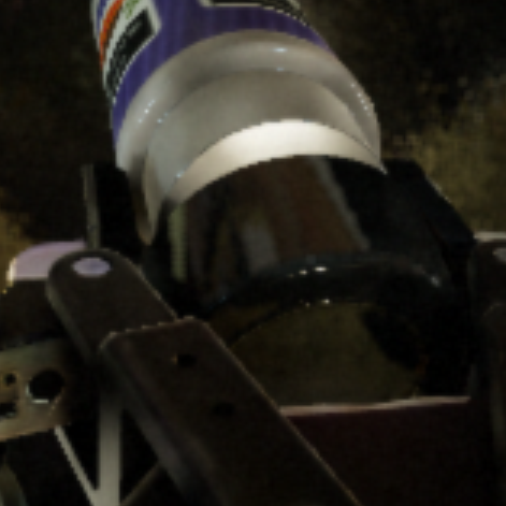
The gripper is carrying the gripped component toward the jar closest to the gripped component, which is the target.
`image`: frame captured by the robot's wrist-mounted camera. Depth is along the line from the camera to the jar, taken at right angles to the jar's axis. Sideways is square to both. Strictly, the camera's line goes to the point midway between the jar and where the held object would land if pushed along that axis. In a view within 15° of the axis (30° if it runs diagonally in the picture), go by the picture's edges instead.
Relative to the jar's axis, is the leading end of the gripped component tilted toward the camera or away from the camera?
toward

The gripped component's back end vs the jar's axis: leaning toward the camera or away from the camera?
away

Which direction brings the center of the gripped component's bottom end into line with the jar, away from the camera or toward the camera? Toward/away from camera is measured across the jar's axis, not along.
toward

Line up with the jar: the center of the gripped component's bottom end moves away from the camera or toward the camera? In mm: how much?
toward, 2.8 mm

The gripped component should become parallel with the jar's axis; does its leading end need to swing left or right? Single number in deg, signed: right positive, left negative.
-3
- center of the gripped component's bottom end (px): [287, 273]
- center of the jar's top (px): [277, 230]
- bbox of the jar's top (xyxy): [155, 118, 394, 327]
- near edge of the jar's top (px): [236, 128]
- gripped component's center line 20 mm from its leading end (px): [314, 372]
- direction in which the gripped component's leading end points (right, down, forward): [-0.03, -0.62, 0.78]
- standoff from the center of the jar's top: 7.5 mm
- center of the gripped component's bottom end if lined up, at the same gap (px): [288, 257]
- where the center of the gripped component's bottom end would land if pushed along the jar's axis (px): [276, 245]
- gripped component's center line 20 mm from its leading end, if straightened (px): [318, 358]
